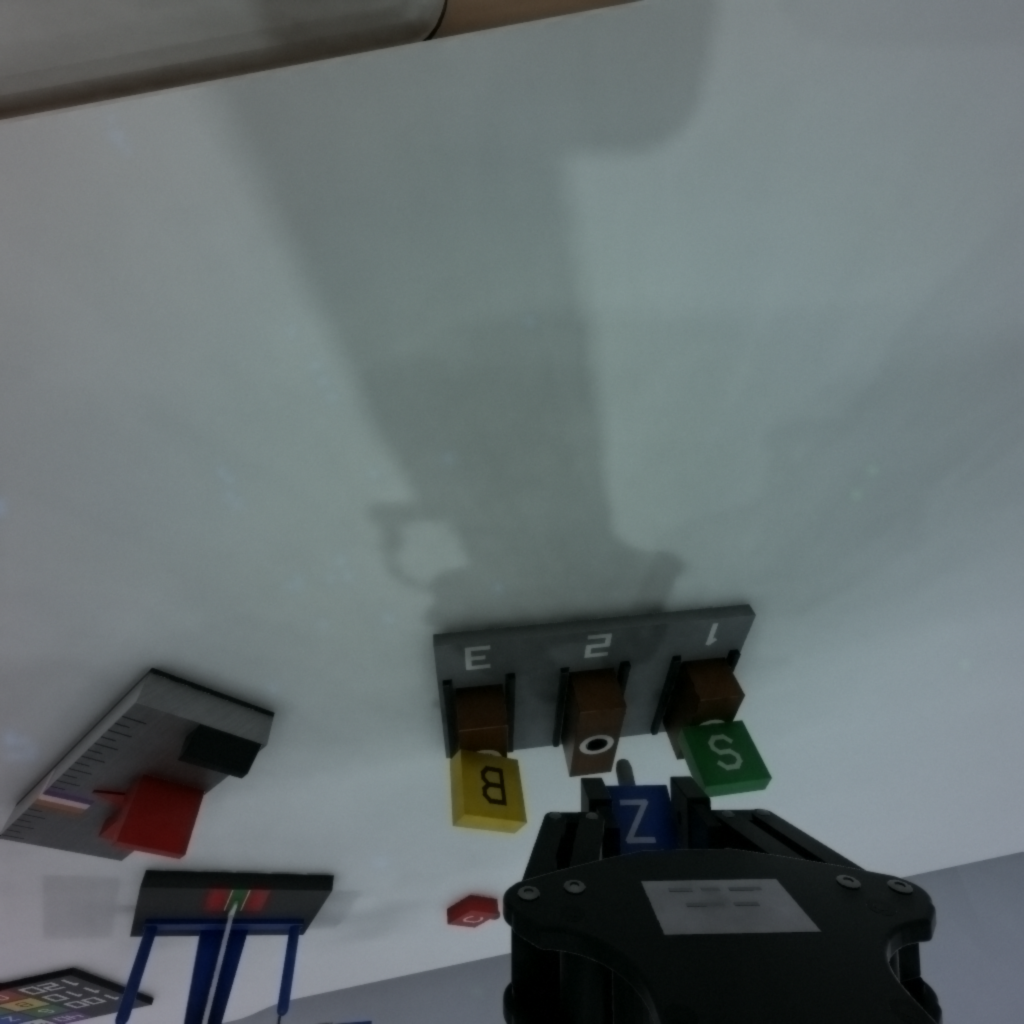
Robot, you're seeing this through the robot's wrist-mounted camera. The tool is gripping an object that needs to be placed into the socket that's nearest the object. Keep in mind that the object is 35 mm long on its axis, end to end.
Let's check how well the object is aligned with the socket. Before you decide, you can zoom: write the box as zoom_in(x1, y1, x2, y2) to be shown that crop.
zoom_in(540, 700, 710, 870)
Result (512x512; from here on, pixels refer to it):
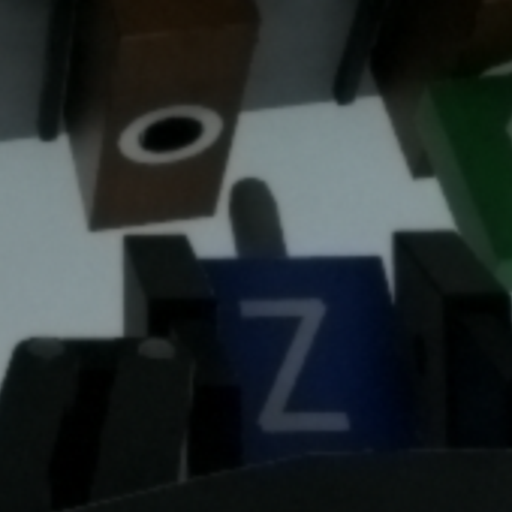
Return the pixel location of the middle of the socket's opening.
[170, 134]
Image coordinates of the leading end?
[248, 185]
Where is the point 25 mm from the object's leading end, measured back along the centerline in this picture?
[290, 401]
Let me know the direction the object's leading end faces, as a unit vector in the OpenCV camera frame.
[-0.02, -0.59, 0.81]
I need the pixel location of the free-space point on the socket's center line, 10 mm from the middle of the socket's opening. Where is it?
[190, 208]
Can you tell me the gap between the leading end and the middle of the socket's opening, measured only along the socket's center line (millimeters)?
12.6 mm
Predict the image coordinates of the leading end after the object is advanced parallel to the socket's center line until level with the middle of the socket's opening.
[219, 91]
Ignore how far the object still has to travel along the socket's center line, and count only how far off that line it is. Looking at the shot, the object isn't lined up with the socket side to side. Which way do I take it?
Left
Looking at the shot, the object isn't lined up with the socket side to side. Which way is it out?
Right
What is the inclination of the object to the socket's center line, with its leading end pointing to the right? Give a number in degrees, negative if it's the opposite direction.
6
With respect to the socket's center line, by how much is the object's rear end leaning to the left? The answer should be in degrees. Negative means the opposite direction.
6
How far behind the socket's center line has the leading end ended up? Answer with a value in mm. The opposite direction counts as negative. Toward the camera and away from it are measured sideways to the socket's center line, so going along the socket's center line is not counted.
-7.4
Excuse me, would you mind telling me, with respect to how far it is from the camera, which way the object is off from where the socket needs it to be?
Too near the camera
